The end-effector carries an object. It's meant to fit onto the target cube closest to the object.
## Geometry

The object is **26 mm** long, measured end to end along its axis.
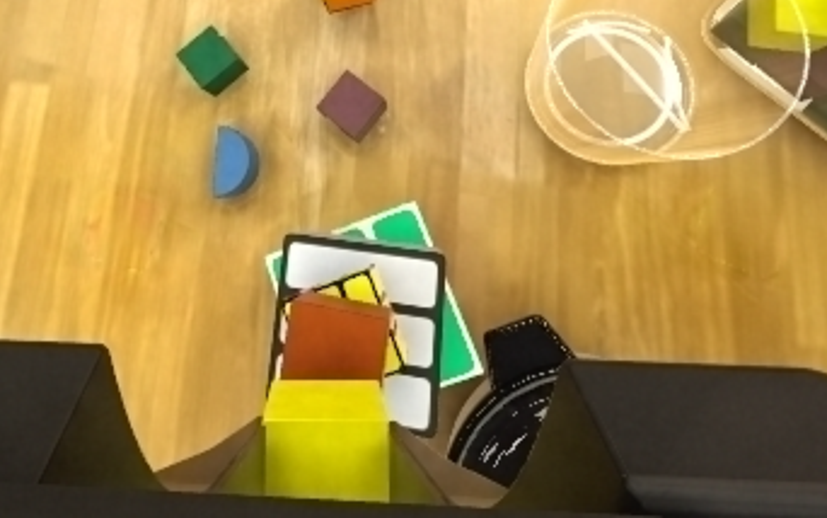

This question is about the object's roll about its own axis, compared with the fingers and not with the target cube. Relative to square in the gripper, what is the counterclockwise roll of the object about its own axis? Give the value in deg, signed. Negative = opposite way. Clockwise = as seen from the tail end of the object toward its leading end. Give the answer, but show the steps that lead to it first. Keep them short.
Across its leading end, its midline runs from [272, 438] to [381, 438]
Square in the fingers, that would run from [272, 435] to [381, 440]
So it's rolled about 2° counterclockwise
So: 2
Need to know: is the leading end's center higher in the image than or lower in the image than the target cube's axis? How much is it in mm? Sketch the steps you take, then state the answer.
Leading end at [326, 438], target cube at [331, 363]
Gap along the axis ≈ 7.7 mm
Pushed straight on, it lands at [331, 428]
Its miss has a component of 65.5 px down in the image
Scale that way ≈ 4.46 px/mm
Offset = 65.5 / 4.46 = 14.7 mm
So: Lower, 14.7 mm
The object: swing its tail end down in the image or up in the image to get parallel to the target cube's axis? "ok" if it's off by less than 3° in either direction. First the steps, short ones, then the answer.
Leading end at [326, 438]
20 mm back along its center line: [327, 477]
If it were straight, that would be at [314, 468]
The difference has a component of 8.7 px down in the image
At about 5.55 px/mm, that's 8.7 / 5.55 = 1.6 mm
Its tail end leans asin(1.6 / 20) = 5° that way, so its leading end points up in the image
So: Up
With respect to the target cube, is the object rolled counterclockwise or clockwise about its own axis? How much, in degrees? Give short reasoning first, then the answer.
Across its leading end, its midline runs from [272, 438] to [381, 438]
Matched to the target cube, that would run from [273, 427] to [381, 448]
So it's rolled about 10° counterclockwise
So: Counterclockwise, 10°
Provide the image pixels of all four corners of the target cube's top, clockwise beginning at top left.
[290, 299], [389, 319], [376, 432], [274, 407]
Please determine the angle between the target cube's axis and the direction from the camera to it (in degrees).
13°
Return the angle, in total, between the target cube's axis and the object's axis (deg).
9°
